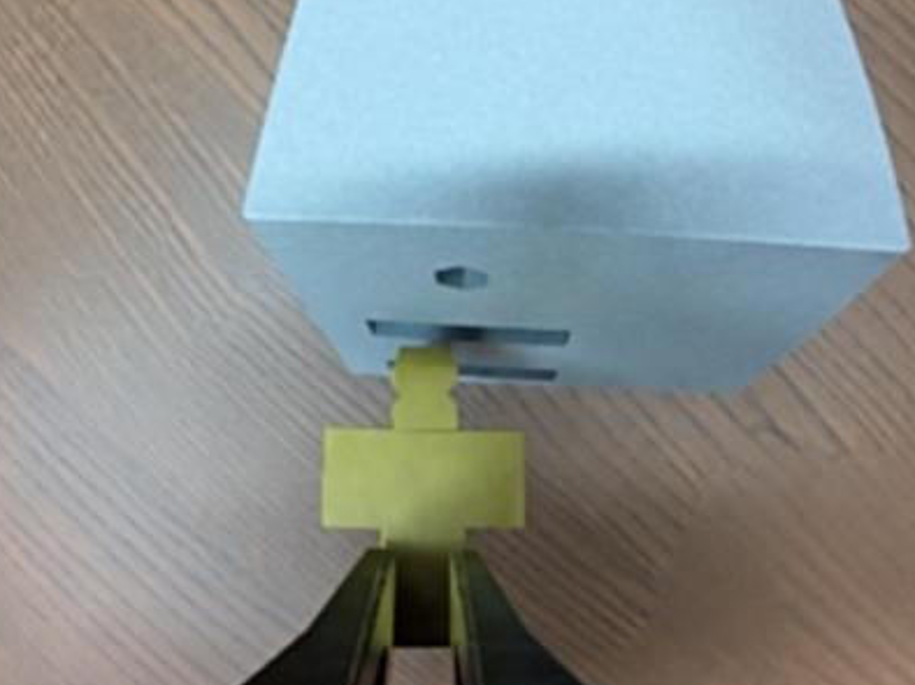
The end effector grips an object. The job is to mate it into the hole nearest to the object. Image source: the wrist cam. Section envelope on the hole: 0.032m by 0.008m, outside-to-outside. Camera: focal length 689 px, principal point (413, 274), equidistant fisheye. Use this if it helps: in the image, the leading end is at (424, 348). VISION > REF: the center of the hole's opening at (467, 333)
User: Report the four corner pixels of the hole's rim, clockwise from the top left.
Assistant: (364, 319), (571, 330), (566, 346), (372, 335)

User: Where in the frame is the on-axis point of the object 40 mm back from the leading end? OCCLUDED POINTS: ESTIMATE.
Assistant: (422, 606)

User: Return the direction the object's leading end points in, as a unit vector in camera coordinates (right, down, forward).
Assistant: [0.01, -0.94, 0.34]

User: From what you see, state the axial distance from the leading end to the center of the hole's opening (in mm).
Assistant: 3.1 mm

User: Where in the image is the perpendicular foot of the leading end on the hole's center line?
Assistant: (466, 352)

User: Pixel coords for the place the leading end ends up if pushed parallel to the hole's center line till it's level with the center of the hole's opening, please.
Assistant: (425, 329)

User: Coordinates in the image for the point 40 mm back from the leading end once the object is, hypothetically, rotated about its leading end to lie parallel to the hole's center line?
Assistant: (397, 607)

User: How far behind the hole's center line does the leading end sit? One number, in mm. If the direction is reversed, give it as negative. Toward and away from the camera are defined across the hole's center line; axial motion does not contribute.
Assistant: -0.2

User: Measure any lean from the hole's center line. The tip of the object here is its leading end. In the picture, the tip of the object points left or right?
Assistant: left

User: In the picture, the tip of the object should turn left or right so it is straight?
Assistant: right

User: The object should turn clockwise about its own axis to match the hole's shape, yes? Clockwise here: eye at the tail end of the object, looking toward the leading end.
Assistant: no

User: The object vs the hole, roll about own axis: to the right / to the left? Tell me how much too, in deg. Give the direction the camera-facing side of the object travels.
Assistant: right, 12°

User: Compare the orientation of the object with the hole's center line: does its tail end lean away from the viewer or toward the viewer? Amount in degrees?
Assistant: away, 3°

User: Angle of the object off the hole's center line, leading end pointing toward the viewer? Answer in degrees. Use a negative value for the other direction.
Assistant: 3

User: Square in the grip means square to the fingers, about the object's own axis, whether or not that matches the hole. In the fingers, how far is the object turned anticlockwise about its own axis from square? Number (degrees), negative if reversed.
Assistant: -7

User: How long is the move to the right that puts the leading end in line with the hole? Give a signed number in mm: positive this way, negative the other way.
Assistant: 6.7

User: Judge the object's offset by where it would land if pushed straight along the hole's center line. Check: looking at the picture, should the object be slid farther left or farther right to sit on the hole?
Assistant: Farther right
